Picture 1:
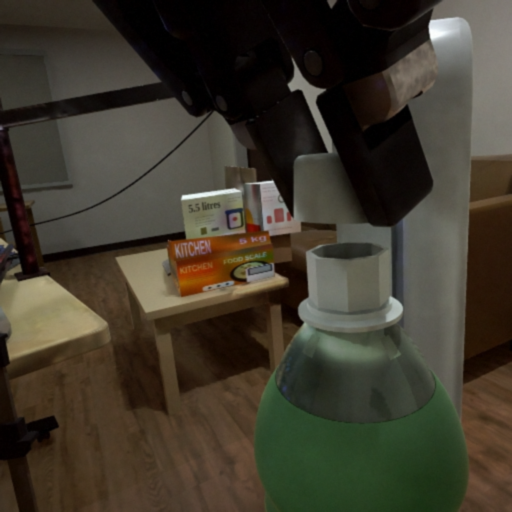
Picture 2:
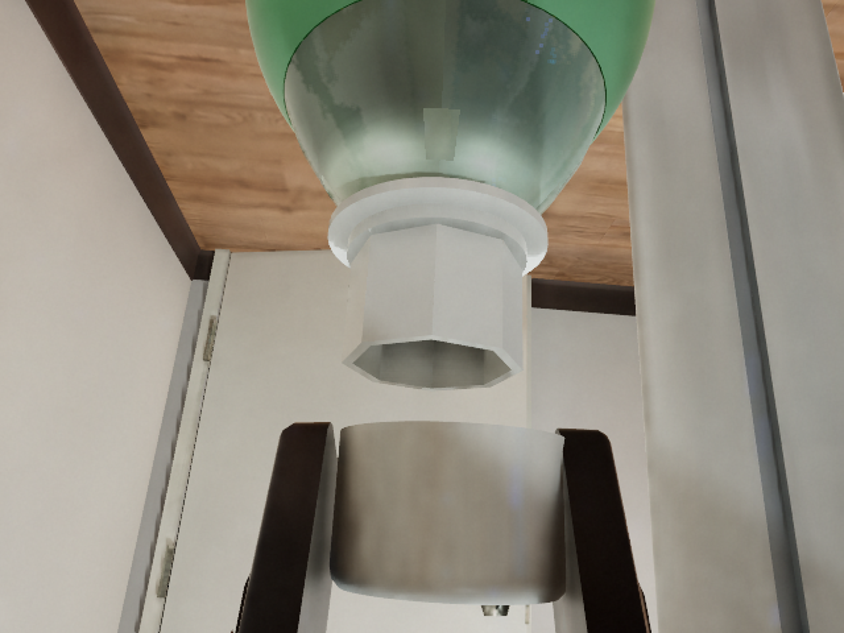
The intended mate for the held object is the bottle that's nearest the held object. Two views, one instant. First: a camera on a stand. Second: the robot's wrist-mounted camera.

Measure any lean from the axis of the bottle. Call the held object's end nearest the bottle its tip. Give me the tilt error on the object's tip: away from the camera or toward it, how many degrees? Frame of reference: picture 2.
Toward the camera, 5°

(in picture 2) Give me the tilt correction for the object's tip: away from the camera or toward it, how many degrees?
Away from the camera, 5°

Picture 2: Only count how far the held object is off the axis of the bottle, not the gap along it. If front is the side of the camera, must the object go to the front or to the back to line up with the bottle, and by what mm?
To the front, 1.9 mm.

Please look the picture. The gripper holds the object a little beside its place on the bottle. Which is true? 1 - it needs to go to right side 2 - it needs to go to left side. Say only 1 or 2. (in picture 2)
2

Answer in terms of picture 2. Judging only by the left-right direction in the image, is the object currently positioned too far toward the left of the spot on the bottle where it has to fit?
No

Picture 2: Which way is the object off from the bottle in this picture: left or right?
right
